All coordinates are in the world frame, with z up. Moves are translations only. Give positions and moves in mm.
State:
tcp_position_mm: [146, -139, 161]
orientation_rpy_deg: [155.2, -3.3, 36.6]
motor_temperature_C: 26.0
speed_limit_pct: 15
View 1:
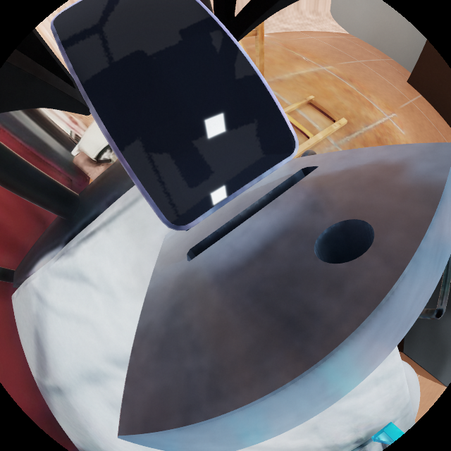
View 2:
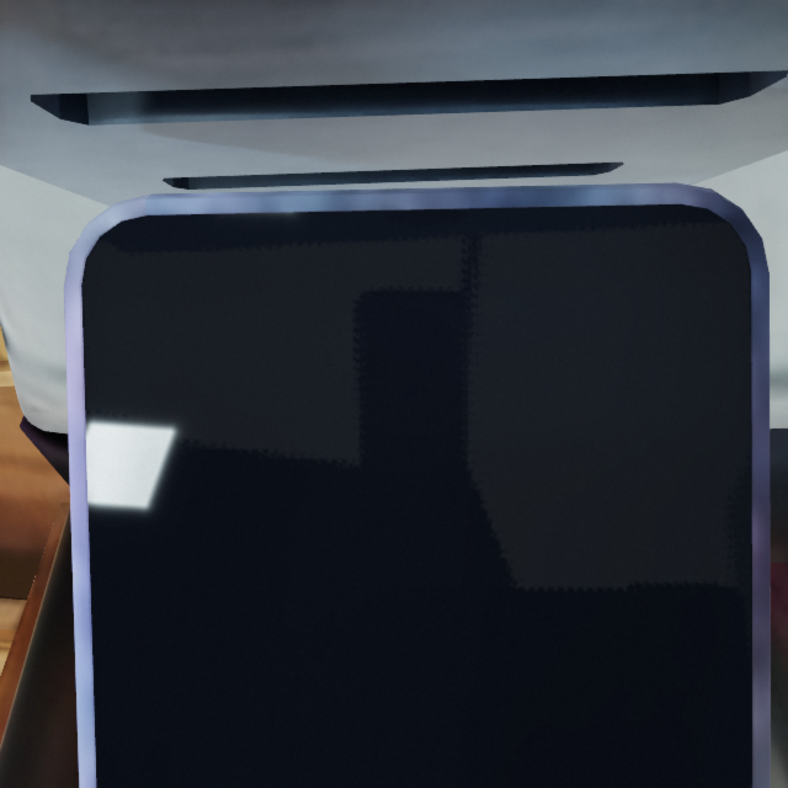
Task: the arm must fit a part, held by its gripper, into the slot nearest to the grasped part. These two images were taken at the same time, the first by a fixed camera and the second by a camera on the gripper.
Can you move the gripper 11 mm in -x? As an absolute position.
[135, -139, 161]
